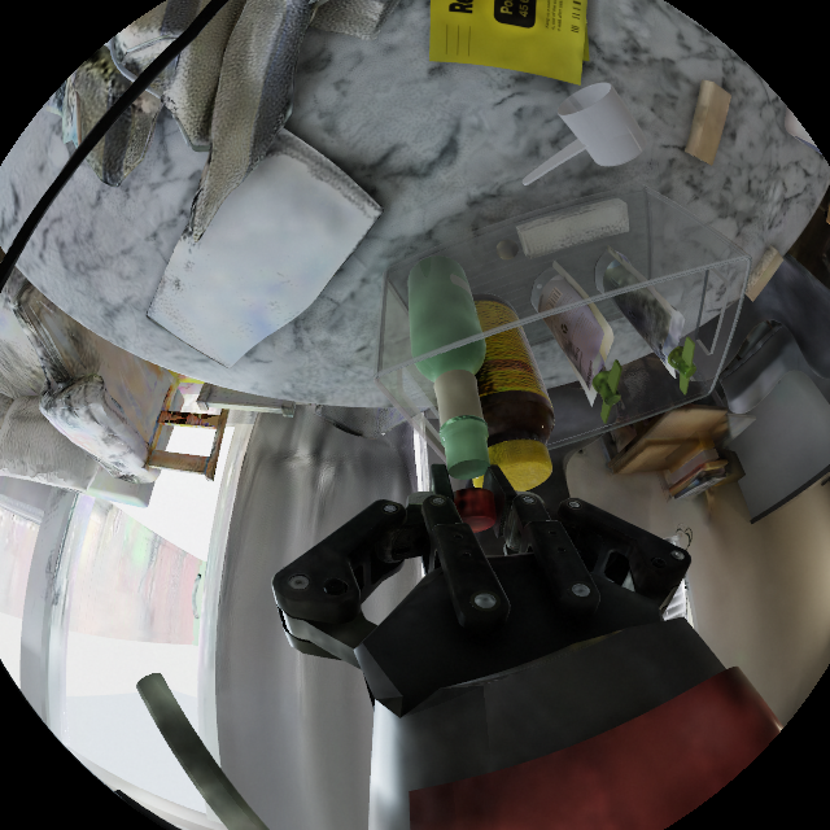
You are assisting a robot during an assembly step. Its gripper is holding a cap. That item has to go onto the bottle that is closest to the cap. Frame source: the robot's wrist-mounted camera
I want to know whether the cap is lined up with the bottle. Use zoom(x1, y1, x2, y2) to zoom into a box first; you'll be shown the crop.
zoom(410, 430, 540, 560)
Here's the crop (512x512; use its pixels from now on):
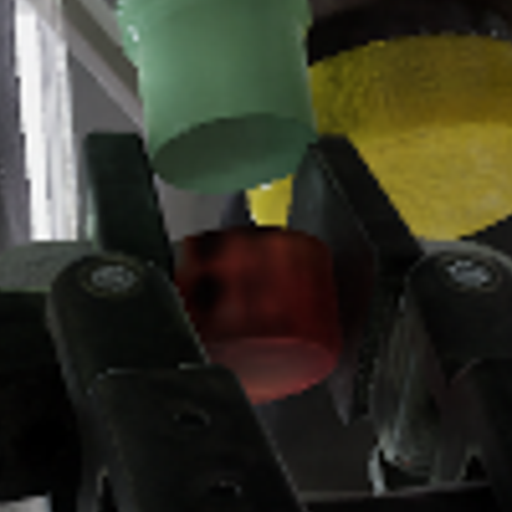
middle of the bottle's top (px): (235, 156)
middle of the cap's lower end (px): (232, 270)
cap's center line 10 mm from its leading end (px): (240, 347)
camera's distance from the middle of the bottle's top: 16.8 cm
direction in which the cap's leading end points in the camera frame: [-0.02, -0.76, 0.65]
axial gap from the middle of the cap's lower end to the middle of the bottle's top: 16 mm
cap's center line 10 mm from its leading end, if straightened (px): (241, 349)
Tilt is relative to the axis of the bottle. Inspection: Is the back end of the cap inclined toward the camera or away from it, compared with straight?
The back end is inclined 4° toward the camera.
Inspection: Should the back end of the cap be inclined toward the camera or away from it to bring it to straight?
The back end should be inclined 4° away from the camera.
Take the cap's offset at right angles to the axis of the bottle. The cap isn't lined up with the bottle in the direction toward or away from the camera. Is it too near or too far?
Too near
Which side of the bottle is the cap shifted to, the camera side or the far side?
The camera side, 3 mm.
